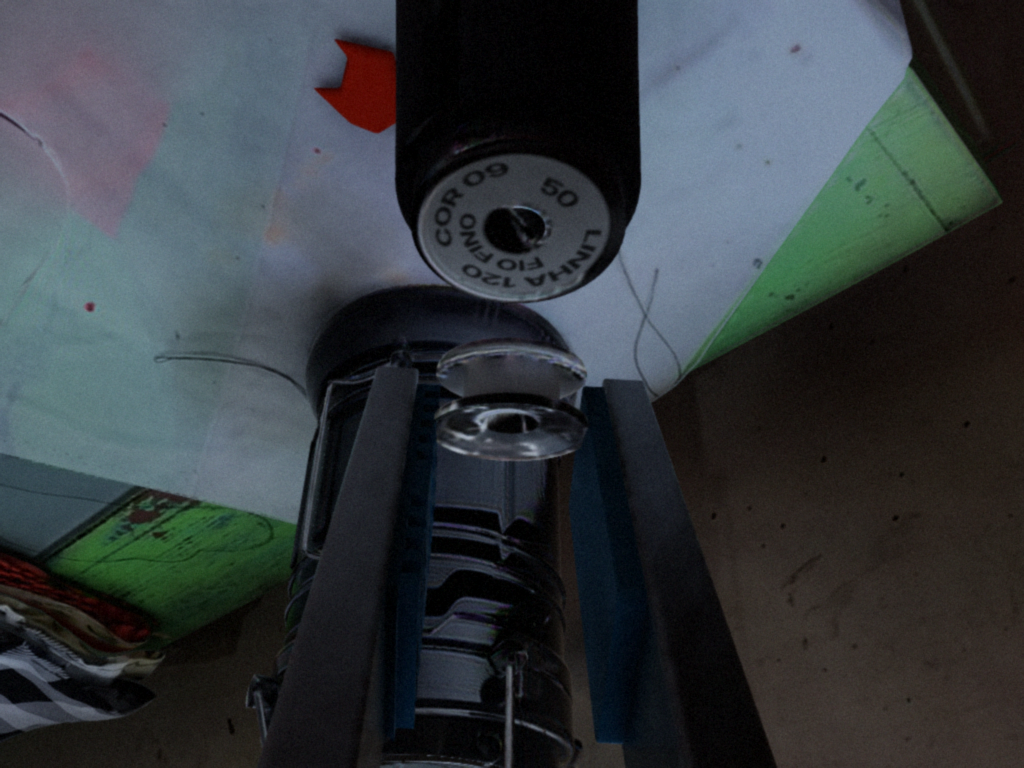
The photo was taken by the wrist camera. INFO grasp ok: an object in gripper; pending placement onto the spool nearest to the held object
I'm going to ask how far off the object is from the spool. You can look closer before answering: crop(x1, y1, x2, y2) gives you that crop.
crop(280, 0, 760, 480)
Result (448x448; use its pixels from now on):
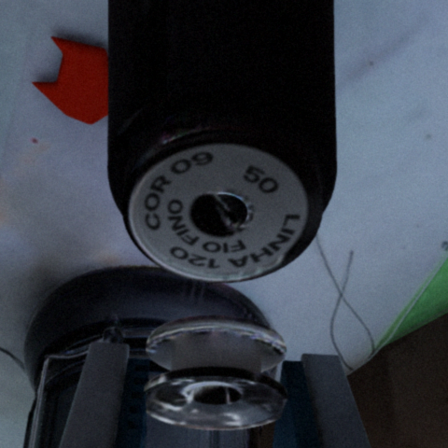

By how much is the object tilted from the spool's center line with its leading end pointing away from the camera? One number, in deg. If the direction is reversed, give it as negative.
-15.8

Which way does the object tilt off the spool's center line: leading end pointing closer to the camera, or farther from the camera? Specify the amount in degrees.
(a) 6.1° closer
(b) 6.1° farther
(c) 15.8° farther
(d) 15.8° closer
d

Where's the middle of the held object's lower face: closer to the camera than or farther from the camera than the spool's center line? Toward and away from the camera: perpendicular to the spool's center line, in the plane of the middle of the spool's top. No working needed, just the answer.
Farther

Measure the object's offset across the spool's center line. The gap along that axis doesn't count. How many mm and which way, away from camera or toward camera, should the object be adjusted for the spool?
8 mm toward the camera.

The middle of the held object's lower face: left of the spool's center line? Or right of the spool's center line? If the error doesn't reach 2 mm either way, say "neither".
neither

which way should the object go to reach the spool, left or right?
right

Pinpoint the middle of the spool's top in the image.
(222, 213)

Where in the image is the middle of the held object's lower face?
(216, 345)

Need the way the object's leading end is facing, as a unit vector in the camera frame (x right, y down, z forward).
[0.02, -0.91, 0.41]

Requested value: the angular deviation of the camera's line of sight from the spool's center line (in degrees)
41.4°

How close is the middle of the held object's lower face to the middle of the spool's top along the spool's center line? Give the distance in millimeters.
21 mm

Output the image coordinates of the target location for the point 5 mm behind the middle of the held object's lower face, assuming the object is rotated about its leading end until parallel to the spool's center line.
(215, 371)

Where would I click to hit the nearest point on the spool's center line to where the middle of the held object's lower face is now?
(222, 310)

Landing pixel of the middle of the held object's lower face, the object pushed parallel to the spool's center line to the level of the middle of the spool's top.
(217, 249)
